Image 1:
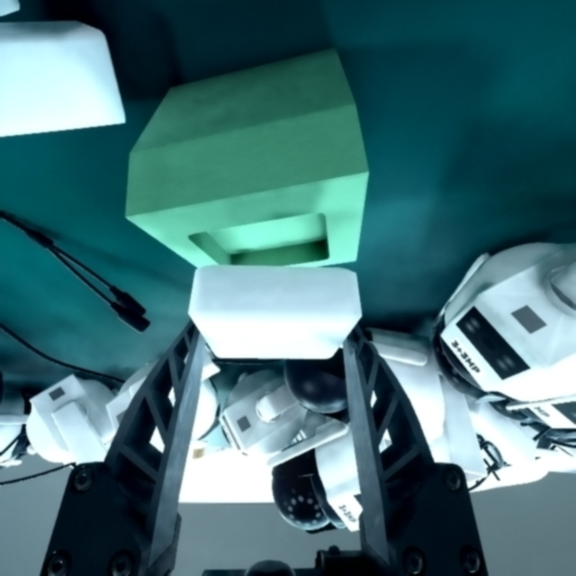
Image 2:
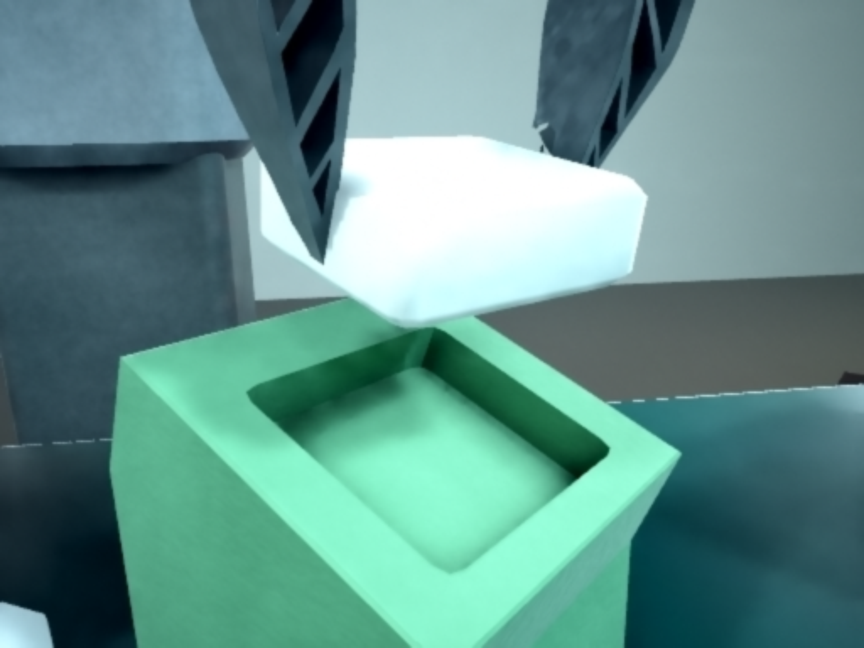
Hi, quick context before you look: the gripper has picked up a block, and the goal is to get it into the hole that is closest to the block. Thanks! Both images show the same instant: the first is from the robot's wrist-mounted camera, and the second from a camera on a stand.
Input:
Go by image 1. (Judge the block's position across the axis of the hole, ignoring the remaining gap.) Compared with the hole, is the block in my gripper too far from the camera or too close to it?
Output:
It's too close to the camera.
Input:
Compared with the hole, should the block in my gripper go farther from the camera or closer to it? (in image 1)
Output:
It should go farther from the camera.
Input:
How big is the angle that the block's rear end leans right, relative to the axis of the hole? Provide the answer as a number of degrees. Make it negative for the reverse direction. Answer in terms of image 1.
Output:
-5.1
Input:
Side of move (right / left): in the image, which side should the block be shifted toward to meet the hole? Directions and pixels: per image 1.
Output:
Left
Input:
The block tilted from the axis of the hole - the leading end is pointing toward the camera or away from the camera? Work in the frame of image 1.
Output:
away
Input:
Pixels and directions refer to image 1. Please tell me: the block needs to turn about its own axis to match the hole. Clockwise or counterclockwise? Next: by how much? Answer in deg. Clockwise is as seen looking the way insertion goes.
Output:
counterclockwise, 13.6 degrees
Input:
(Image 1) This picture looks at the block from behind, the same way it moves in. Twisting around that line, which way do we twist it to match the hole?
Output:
Counterclockwise.
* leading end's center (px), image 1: [275, 295]
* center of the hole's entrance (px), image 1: [267, 249]
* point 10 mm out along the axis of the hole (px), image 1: [269, 267]
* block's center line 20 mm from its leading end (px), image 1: [275, 340]
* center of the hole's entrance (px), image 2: [440, 421]
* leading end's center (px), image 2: [442, 264]
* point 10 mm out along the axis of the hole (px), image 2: [454, 383]
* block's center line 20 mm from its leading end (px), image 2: [452, 166]
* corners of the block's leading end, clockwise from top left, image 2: [263, 244], [469, 220], [626, 285], [400, 335]
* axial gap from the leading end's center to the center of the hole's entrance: 28.6 mm
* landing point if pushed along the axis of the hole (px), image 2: [405, 377]
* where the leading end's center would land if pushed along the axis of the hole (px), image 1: [270, 235]
